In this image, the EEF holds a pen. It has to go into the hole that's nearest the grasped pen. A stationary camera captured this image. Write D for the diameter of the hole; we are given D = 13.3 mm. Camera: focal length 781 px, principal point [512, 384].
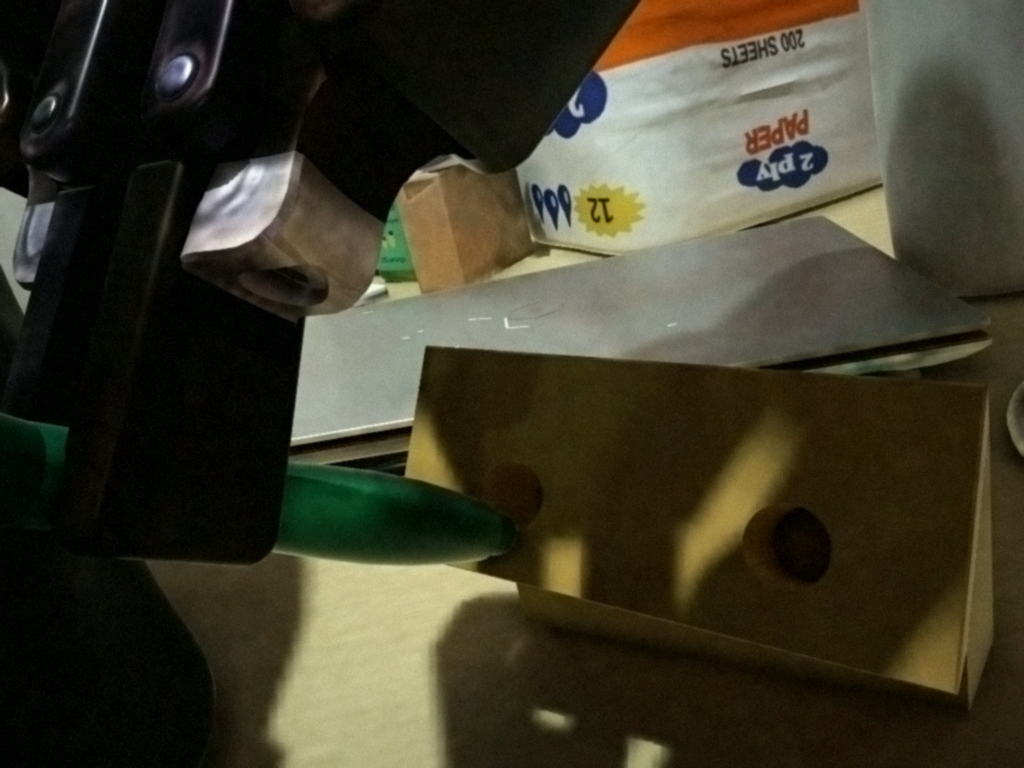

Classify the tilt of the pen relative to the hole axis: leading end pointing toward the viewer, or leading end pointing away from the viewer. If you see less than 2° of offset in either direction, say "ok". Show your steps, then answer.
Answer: Leading end at [500, 533]
50 mm back along its center line: [305, 509]
If it were straight, that would be at [297, 537]
The difference has a component of 5.4 px toward the viewer
At about 5.51 px/mm, that's 5.4 / 5.51 = 1.0 mm
Its tail end leans asin(1.0 / 50) = 1° that way, so its leading end points away from the viewer
Answer: ok

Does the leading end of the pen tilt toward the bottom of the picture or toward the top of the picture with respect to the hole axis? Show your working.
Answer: Leading end at [500, 533]
50 mm back along its center line: [305, 509]
If it were straight, that would be at [297, 537]
The difference has a component of 27.9 px toward the top of the picture
At about 7.82 px/mm, that's 27.9 / 7.82 = 3.6 mm
Its tail end leans asin(3.6 / 50) = 4° that way, so its leading end points toward the bottom of the picture
Answer: down

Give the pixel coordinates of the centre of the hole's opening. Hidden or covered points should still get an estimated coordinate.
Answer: [511, 495]

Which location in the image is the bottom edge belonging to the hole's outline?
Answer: [510, 531]

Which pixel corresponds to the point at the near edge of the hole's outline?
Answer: [542, 495]

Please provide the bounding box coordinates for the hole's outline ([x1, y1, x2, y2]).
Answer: [482, 460, 542, 531]

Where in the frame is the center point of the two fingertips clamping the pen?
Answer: [116, 546]

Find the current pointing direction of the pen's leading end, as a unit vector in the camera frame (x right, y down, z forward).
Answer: [0.50, 0.22, 0.84]

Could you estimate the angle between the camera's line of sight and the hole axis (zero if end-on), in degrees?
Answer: 31°

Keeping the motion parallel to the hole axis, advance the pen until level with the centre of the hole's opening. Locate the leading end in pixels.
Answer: [511, 533]
